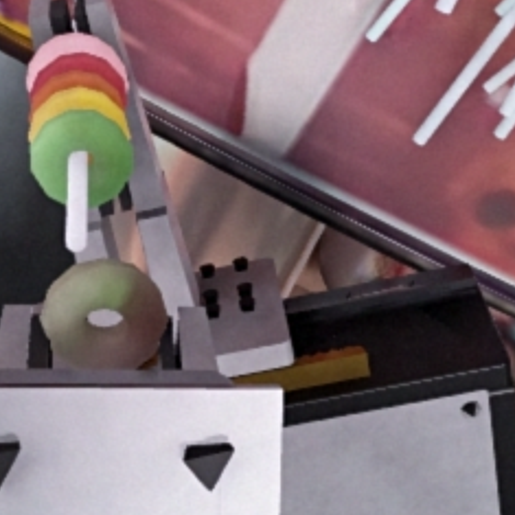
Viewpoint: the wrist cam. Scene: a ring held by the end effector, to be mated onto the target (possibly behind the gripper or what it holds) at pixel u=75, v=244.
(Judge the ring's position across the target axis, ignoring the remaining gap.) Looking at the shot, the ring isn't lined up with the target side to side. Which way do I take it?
Left
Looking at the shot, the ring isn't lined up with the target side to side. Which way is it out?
Right
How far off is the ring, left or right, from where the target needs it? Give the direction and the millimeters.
4.6 mm right
